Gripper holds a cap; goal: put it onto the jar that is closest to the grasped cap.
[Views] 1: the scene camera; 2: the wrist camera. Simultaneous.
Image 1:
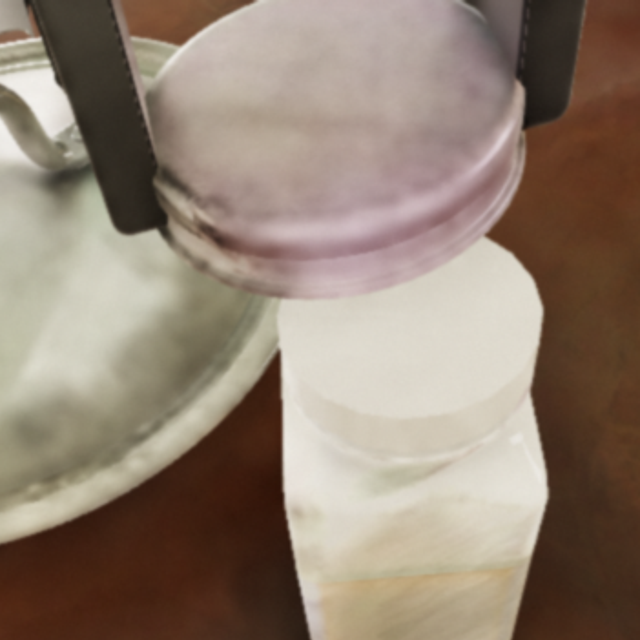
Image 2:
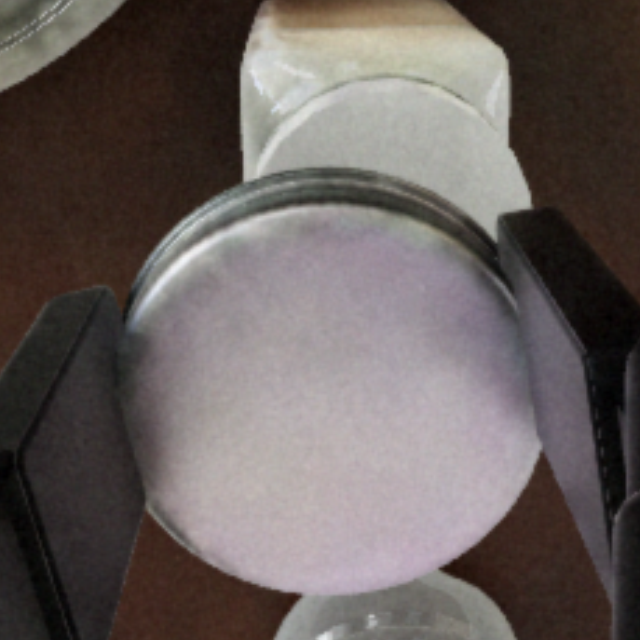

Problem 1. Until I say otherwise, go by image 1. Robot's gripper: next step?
Shift the cap 9.6 mm right and 4.0 mm away from the camera. Then slide it straight on.
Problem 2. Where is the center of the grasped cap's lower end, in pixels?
[328, 163]
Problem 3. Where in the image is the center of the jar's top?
[405, 312]
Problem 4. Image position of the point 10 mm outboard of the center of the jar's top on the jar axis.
[406, 265]
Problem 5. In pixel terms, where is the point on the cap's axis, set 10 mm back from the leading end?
[321, 95]
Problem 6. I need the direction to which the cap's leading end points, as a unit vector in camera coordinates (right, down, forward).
[0.21, 0.53, 0.82]
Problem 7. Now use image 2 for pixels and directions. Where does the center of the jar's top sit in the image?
[390, 230]
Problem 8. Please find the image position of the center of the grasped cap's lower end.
[326, 363]
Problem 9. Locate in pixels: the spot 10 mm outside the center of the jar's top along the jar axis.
[397, 255]
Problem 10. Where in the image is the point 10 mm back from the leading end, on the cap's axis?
[327, 410]
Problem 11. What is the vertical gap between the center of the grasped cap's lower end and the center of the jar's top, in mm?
32.8 mm
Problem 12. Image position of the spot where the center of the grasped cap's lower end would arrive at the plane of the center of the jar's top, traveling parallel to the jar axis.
[319, 257]
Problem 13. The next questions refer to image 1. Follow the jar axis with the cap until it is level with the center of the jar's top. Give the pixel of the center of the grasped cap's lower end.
[341, 336]
